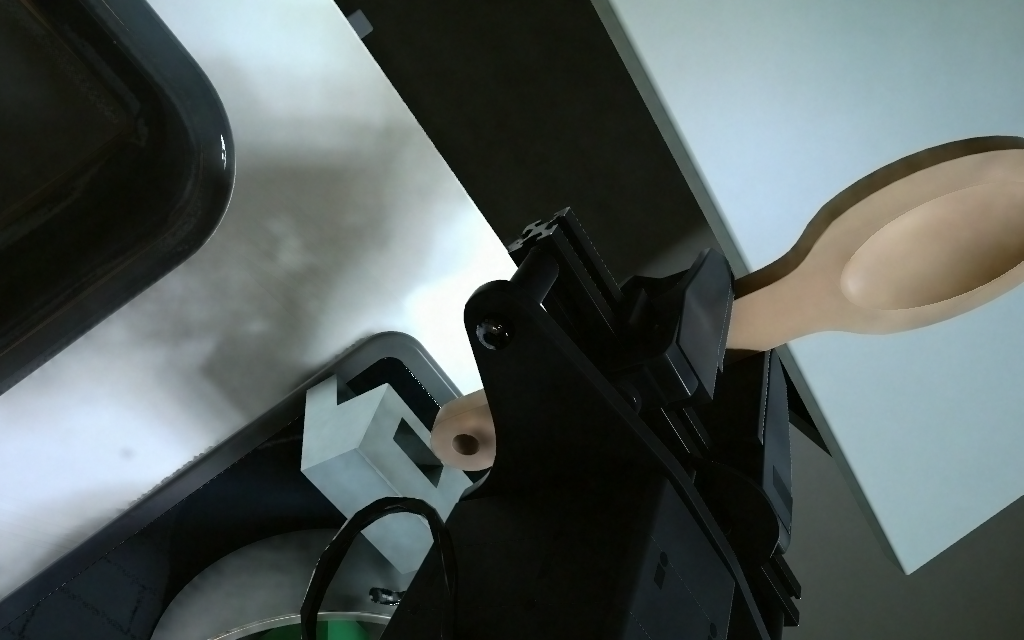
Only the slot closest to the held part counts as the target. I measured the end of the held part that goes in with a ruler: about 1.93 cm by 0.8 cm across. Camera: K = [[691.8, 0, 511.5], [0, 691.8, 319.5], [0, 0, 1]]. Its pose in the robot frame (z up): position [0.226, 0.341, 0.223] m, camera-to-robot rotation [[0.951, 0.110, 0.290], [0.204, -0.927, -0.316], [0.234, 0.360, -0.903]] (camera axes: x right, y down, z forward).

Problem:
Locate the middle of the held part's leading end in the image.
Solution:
x=440, y=446

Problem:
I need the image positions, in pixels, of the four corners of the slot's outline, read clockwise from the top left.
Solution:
x=402, y=416, x=444, y=465, x=436, y=488, x=392, y=439

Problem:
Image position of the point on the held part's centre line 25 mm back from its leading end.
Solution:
x=516, y=414

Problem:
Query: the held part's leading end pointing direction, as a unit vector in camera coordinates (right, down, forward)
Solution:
[-0.83, 0.40, 0.39]

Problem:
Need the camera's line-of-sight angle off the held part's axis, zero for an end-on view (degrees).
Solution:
57.7

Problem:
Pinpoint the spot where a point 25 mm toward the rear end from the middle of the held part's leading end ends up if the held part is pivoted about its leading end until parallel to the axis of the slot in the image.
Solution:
x=516, y=416

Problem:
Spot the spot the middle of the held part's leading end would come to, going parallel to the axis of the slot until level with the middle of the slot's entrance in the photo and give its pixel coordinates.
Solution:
x=415, y=456

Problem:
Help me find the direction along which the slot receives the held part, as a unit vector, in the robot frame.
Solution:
[-0.64, -0.65, -0.41]

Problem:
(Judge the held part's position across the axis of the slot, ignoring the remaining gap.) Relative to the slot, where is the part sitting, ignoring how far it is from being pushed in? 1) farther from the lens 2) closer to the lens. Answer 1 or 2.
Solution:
2

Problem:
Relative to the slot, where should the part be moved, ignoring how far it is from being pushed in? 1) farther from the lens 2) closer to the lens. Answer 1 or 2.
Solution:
1

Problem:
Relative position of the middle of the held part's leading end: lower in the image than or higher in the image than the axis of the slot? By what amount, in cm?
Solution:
0.05 cm lower

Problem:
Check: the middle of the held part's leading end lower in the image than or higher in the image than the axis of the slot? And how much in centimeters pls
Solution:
0.05 cm lower

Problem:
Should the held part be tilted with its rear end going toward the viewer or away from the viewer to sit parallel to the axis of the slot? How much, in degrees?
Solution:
0.4° toward

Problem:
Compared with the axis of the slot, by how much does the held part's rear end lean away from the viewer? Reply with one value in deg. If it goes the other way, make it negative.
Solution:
+0.4

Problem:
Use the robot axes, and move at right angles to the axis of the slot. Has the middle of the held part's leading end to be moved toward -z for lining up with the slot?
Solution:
yes

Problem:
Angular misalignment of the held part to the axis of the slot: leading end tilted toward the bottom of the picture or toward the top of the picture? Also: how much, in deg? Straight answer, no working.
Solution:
0.9° down

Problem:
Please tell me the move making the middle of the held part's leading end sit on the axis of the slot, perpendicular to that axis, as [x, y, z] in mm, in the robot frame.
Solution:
[1.2, 0.0, -1.8]

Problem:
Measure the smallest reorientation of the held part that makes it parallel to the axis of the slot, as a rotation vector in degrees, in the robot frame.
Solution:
[1, 0, 0]

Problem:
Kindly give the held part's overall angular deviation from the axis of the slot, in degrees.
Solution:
1.0
